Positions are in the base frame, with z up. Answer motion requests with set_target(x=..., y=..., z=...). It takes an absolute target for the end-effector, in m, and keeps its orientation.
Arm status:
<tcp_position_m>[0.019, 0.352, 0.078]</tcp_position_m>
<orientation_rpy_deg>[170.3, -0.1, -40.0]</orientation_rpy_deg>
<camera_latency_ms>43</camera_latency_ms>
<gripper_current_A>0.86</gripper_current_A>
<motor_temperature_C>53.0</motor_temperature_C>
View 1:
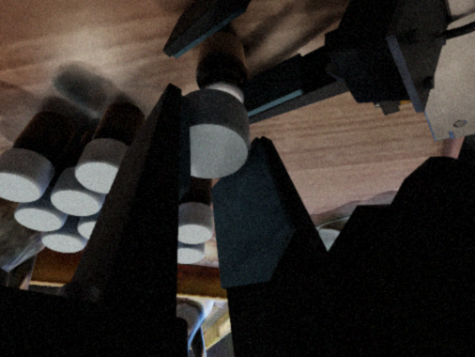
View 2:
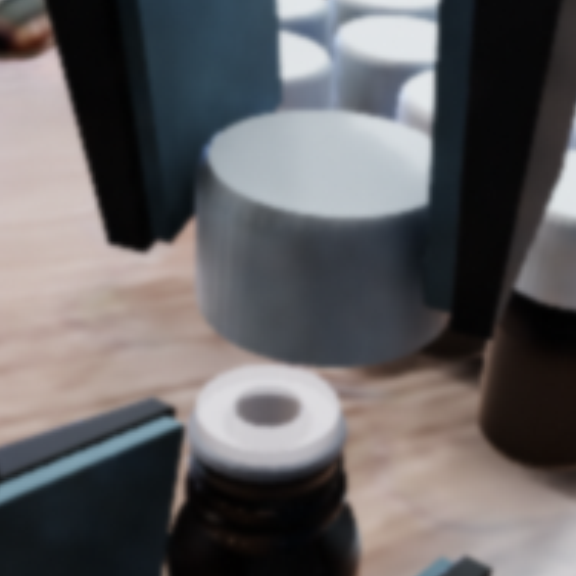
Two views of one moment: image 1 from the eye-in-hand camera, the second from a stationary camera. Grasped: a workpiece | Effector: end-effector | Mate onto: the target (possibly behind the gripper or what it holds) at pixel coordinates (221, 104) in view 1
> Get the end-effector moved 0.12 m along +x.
set_target(x=0.139, y=0.352, z=0.078)
